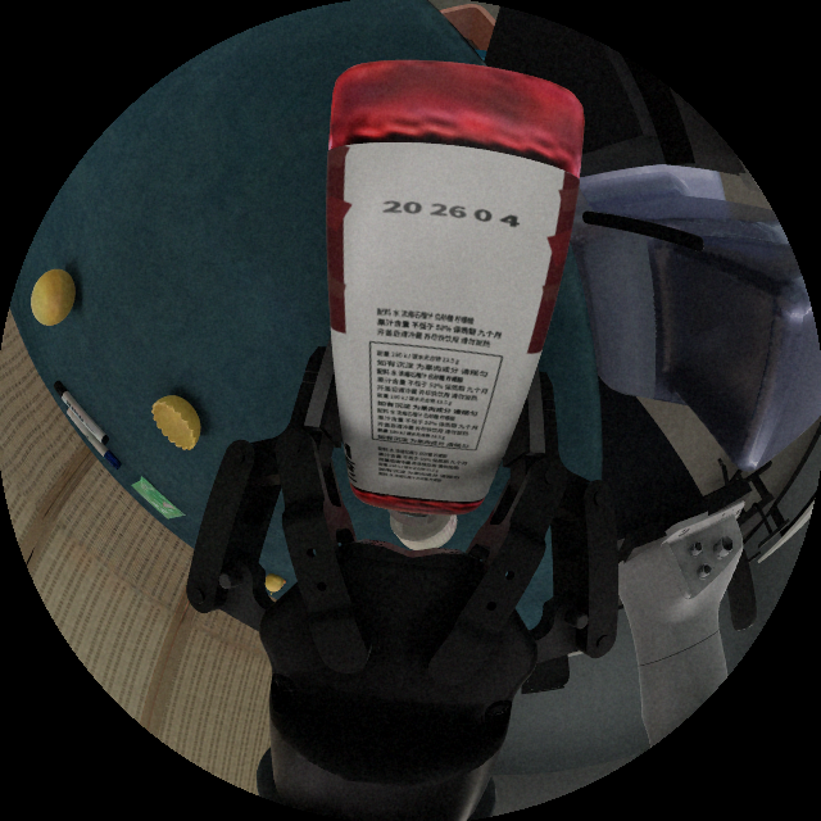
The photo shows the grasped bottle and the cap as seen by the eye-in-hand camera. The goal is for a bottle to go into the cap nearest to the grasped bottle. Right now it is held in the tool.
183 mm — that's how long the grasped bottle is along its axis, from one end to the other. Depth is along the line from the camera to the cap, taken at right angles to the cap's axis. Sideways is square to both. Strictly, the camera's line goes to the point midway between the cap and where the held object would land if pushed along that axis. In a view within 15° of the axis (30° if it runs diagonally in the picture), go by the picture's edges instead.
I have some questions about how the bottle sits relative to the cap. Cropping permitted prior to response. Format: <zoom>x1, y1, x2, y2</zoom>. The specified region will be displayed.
<zoom>210, 310, 510, 610</zoom>
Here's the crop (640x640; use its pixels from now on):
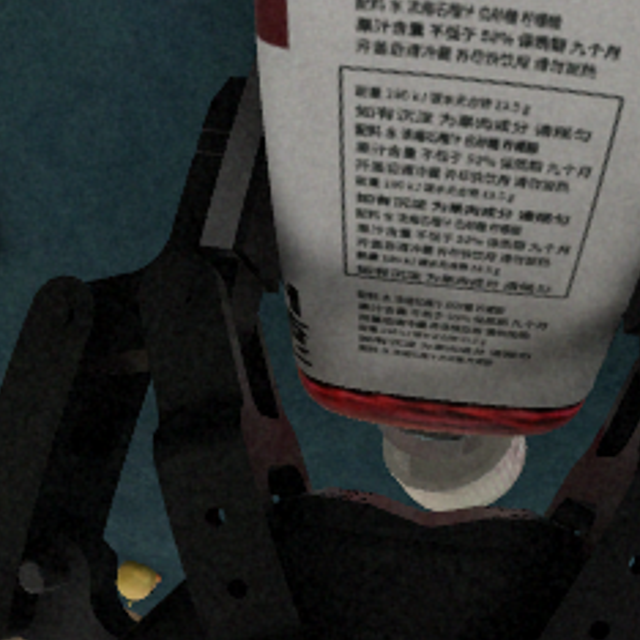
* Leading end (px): (435, 408)
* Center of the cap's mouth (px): (447, 430)
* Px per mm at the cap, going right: 3.5
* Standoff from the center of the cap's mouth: 10.5 mm
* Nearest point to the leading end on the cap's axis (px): (435, 410)
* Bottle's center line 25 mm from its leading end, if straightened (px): (403, 351)
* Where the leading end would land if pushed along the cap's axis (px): (447, 428)

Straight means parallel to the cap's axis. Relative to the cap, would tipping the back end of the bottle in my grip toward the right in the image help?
No

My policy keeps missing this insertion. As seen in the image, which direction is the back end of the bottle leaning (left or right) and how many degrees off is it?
Right, 19 degrees

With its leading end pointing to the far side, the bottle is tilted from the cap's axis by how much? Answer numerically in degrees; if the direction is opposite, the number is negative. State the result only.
13

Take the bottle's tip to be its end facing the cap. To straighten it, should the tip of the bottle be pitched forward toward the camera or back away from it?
The tip should be pitched forward toward the camera.
